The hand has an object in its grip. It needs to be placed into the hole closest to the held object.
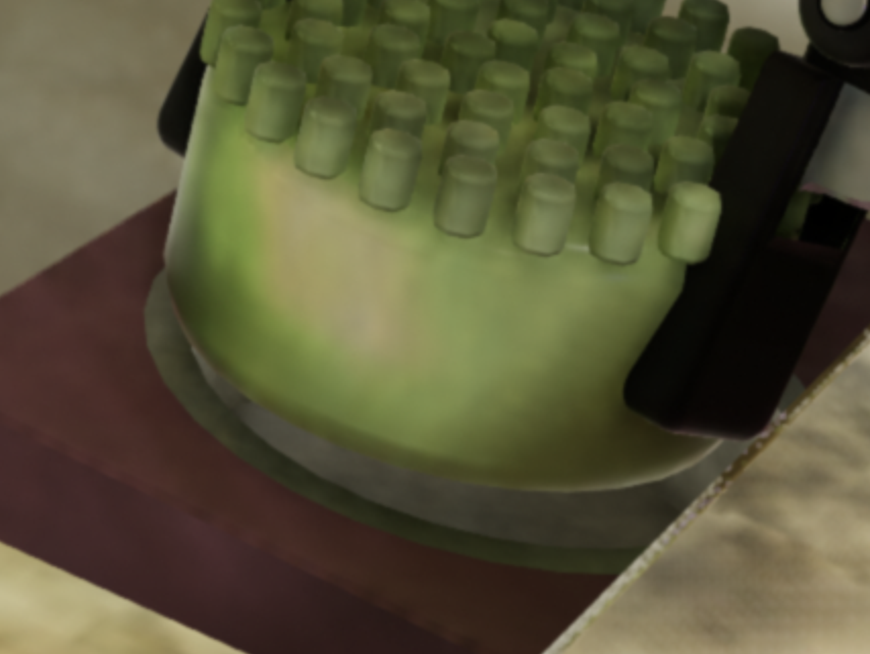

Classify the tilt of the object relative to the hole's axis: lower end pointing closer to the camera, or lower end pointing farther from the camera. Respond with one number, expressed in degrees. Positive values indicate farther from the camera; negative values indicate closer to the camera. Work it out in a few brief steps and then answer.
If it were straight, the object would be seen about 62° from end-on
It's seen about 64° from end-on
Its top leans 64 - 62 = 2° farther from the camera, so its lower end points closer to the camera
Final answer: -2

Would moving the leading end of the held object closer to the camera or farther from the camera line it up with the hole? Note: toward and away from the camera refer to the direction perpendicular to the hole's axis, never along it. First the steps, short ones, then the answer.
Lower end at x=450, y=355, hole at x=490, y=380
Gap along the axis ≈ 4.0 mm
Pushed straight in, it lands at x=442, y=389
Its miss has a component of 20.5 px closer to the camera
Scale that way ≈ 4.63 px/mm
Offset = 20.5 / 4.63 = 4.4 mm
Final answer: Farther

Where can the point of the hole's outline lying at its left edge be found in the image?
x=192, y=302

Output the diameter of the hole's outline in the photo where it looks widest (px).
613

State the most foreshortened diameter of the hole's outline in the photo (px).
289

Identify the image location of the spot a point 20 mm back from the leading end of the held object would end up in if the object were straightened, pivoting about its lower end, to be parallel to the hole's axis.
x=495, y=184
